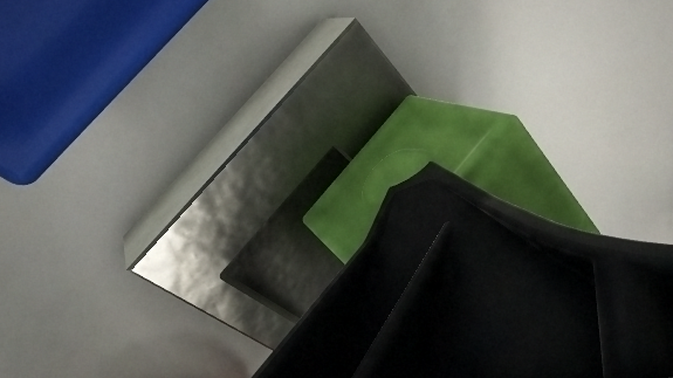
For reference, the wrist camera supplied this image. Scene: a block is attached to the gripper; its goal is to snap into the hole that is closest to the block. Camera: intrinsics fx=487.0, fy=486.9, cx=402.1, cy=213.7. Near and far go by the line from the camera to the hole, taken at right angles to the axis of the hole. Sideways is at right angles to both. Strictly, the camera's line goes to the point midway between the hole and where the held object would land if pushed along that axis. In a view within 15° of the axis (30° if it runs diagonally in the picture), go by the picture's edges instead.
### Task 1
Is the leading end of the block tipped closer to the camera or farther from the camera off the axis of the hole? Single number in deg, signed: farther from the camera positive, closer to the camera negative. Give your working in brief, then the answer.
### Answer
If it were straight, the block would be seen about 36° from end-on
It's seen about 34° from end-on
Its tail end leans 36 - 34 = 2° closer to the camera, so its leading end points farther from the camera
So: 2
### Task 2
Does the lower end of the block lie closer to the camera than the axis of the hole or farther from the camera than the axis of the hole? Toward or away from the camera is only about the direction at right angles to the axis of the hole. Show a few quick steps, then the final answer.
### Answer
Leading end at (405, 202), hole at (336, 253)
Gap along the axis ≈ 4.2 mm
Pushed straight in, it lands at (399, 199)
Its miss has a component of 17.2 px farther from the camera
Scale that way ≈ 2.36 px/mm
Offset = 17.2 / 2.36 = 7.3 mm
So: farther
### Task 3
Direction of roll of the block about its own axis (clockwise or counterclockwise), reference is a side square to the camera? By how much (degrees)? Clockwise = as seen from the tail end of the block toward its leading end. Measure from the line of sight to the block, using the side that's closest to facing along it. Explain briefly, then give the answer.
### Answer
Across its leading end, its midline runs from (355, 262) to (454, 144)
Square to the camera, that would run from (366, 269) to (444, 135)
So it's rolled about 12° clockwise
So: 12° clockwise
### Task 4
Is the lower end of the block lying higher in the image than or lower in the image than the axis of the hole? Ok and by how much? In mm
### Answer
28.9 mm higher
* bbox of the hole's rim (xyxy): [217, 141, 431, 350]
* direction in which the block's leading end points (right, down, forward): [-0.48, -0.30, 0.83]
